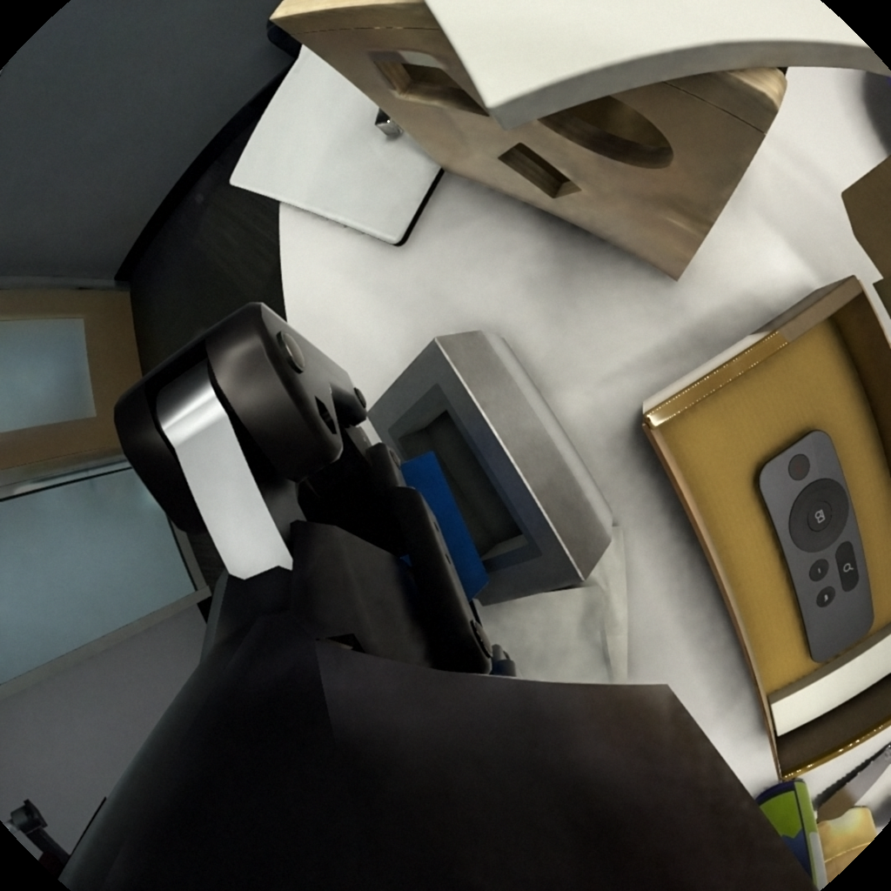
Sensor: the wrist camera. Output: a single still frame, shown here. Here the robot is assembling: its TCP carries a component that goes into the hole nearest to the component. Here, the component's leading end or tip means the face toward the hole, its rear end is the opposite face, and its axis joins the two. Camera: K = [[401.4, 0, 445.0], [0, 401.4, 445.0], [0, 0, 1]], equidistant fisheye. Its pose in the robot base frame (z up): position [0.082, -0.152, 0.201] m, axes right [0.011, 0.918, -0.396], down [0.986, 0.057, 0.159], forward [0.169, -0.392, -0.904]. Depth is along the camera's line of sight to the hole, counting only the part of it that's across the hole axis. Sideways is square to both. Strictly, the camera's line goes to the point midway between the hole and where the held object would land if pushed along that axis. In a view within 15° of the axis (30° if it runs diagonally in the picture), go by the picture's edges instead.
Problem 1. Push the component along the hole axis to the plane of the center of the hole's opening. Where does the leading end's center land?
[444, 519]

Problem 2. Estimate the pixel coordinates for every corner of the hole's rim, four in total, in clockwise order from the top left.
[397, 439], [440, 400], [528, 543], [473, 564]

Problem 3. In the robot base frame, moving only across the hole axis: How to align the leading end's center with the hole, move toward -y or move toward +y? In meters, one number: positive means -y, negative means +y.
-0.0089

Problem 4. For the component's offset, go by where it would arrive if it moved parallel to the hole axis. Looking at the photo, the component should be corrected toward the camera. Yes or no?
Yes

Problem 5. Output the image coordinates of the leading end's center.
[436, 524]

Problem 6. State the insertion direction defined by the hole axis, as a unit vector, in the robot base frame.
[-0.17, 0.29, -0.94]

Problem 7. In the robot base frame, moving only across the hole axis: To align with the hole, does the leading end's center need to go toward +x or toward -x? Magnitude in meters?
-x, 0.0166 m

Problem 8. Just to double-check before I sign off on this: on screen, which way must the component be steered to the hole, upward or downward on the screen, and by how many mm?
Upward, 7.8 mm

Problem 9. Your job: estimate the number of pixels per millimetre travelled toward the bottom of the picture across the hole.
2.5

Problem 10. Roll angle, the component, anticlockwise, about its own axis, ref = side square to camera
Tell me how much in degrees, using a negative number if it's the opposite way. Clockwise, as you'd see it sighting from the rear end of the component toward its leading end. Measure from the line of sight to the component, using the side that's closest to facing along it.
-15

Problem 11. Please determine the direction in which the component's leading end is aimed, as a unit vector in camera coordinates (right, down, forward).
[0.53, -0.23, 0.81]

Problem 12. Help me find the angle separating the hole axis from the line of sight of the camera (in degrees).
46°

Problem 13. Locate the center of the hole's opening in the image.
[458, 488]

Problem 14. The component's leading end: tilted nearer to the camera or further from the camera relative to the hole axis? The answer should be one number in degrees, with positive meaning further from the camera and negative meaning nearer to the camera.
9

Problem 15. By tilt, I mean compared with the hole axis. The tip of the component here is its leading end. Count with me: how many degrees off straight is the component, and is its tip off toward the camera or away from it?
9 degrees, away from the camera.

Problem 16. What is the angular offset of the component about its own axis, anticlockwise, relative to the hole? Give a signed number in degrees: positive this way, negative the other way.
-10

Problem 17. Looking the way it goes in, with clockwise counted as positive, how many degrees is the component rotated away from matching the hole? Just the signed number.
+10

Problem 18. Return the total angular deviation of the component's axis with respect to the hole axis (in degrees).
9°
